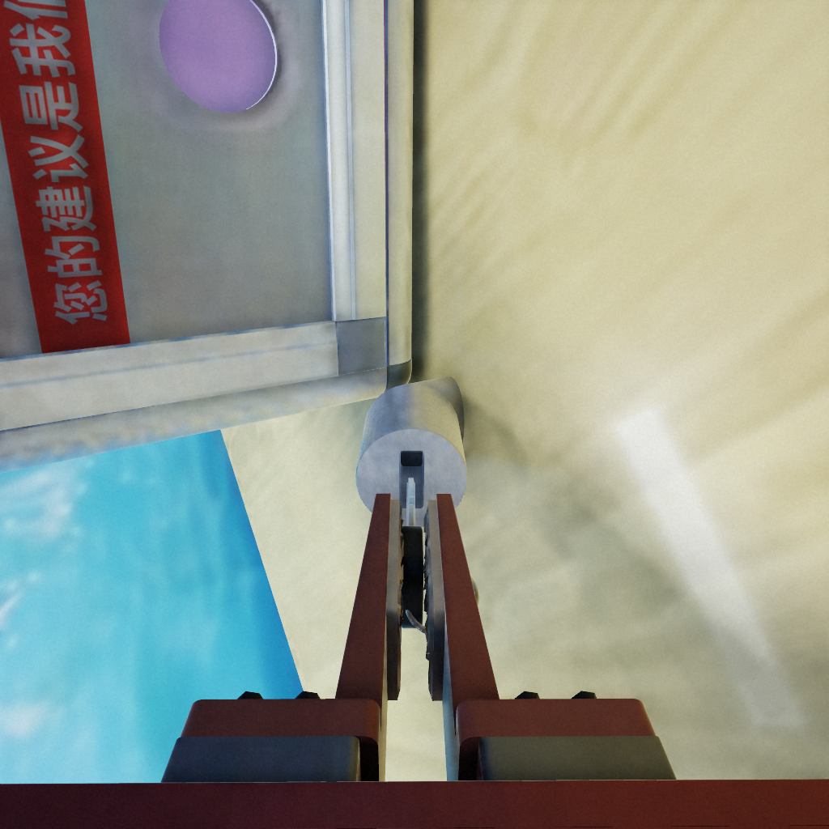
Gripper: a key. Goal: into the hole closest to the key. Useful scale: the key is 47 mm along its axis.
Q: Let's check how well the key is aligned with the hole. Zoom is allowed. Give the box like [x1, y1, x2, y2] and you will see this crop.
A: [270, 410, 520, 660]
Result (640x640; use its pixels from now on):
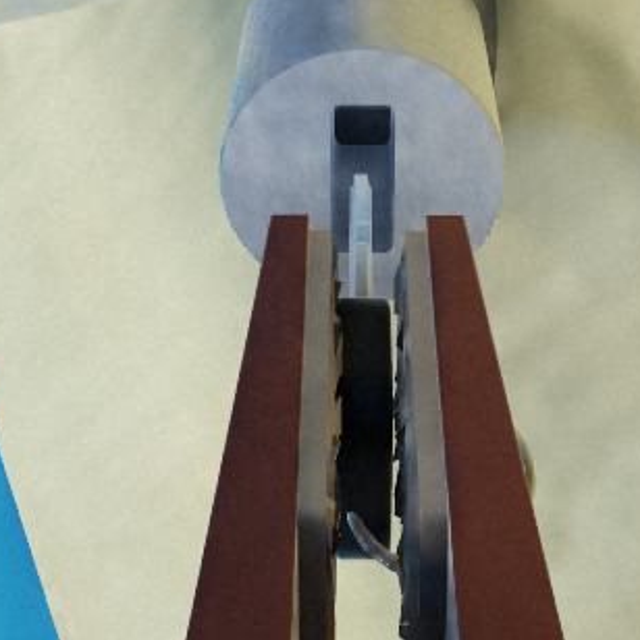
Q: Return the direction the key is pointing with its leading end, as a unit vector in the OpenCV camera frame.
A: [-0.01, -0.55, 0.83]
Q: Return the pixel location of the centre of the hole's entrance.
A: (362, 180)
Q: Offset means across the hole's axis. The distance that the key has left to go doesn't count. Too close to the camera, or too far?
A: Too close.
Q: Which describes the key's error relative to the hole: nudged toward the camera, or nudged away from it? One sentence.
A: It's nudged toward the camera.
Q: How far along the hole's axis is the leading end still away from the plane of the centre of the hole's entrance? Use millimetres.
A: 0 mm
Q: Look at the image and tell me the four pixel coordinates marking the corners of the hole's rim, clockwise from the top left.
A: (330, 105), (395, 105), (393, 252), (330, 252)
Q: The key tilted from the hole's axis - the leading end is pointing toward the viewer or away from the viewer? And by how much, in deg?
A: 12.5 deg toward
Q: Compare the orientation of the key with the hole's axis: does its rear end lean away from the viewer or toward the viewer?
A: away
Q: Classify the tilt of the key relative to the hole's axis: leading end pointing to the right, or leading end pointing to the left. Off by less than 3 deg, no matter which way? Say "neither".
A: neither
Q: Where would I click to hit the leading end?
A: (360, 176)
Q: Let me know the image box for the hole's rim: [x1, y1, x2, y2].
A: [330, 105, 395, 252]
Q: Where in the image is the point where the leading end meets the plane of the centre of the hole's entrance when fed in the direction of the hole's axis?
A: (360, 175)
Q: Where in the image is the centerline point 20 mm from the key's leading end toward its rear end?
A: (361, 308)
